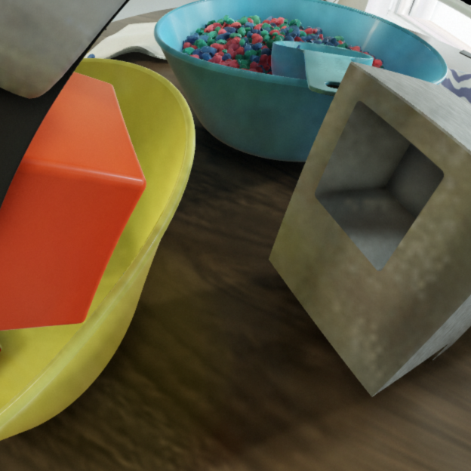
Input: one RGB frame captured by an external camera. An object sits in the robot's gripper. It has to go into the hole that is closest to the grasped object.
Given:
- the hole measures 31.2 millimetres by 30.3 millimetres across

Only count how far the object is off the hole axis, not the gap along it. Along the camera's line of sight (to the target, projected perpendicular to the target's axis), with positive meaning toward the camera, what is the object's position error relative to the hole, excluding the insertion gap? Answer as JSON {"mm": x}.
{"mm": -5.7}
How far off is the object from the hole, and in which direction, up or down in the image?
5.0 mm up
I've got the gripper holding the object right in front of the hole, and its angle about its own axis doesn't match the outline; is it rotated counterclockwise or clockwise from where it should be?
It's rotated 4° clockwise from where it should be.
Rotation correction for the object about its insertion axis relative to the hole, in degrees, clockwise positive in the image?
-4
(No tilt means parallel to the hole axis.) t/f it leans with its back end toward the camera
true
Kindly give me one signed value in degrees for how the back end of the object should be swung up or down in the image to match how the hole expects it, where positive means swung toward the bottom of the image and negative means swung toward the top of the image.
+16°
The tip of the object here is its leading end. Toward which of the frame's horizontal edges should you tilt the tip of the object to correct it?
Toward the top edge
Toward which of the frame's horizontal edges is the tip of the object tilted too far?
Toward the bottom edge
